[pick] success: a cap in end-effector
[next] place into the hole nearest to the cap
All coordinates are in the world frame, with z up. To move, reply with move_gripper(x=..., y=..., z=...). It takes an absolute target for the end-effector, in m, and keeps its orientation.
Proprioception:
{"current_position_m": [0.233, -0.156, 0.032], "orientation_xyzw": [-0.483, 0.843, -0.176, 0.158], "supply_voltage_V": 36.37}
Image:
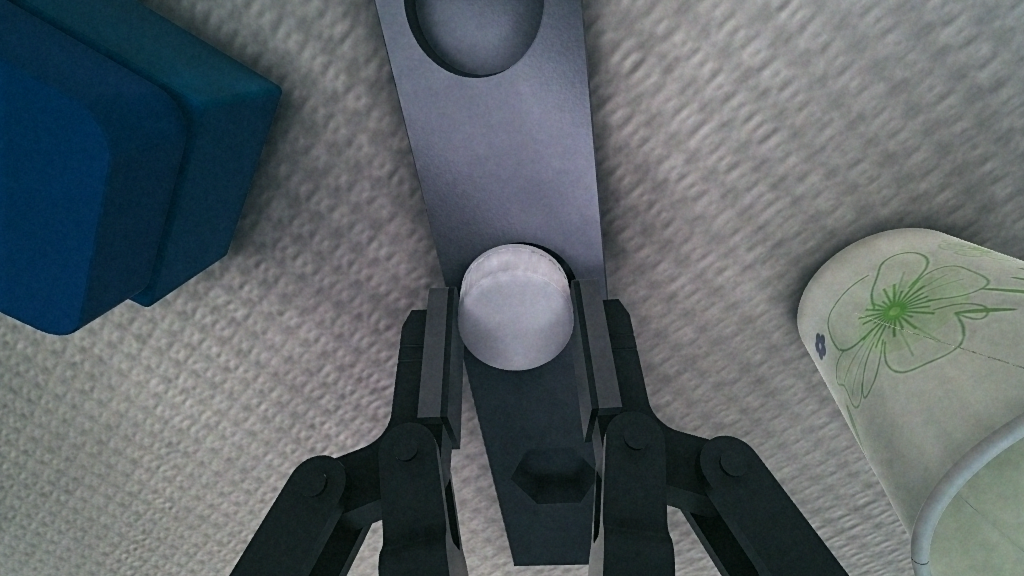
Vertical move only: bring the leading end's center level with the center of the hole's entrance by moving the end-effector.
move_gripper(x=0.233, y=-0.156, z=0.030)

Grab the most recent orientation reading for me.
[-0.483, 0.843, -0.176, 0.158]

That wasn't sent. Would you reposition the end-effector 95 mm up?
move_gripper(x=0.233, y=-0.156, z=0.127)
